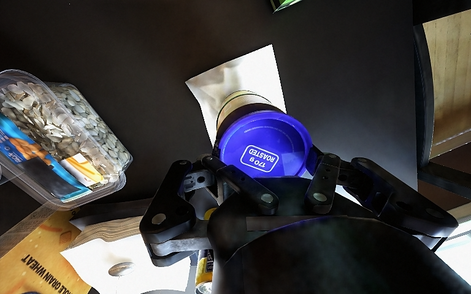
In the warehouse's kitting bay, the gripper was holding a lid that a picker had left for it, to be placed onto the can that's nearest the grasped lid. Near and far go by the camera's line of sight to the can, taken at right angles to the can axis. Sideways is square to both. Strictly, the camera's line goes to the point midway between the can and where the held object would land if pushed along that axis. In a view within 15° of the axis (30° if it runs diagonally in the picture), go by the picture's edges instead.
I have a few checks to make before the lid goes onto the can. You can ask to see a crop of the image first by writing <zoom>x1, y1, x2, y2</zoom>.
<zoom>160, 70, 310, 220</zoom>
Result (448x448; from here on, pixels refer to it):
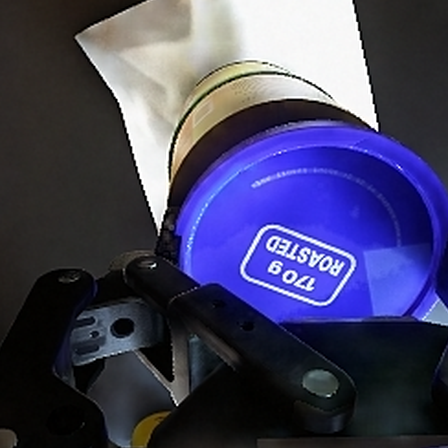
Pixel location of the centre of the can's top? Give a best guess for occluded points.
x=285, y=218
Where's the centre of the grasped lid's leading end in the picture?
x=308, y=254
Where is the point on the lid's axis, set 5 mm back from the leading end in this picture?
x=311, y=262
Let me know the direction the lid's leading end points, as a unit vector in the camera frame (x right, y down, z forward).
[-0.02, -0.45, 0.89]
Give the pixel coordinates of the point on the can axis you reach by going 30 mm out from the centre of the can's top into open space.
x=303, y=261
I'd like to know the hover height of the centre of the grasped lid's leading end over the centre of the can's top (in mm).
17.2
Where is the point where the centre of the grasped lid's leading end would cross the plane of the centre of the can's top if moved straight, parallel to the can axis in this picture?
x=297, y=231
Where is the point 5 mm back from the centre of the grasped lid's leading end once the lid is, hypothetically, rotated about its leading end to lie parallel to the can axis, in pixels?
x=312, y=262
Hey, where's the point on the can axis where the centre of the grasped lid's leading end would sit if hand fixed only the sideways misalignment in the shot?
x=295, y=241
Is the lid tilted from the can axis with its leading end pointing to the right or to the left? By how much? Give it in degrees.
2.7° right
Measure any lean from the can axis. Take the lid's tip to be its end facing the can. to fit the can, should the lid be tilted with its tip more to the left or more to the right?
left
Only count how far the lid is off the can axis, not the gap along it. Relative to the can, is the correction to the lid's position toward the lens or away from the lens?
Toward the lens
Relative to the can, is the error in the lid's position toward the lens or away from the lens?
Away from the lens
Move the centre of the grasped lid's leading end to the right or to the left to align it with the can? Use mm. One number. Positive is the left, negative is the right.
+2.1
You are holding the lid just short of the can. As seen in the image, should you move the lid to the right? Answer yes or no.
No
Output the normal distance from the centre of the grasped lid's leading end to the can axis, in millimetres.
6.9
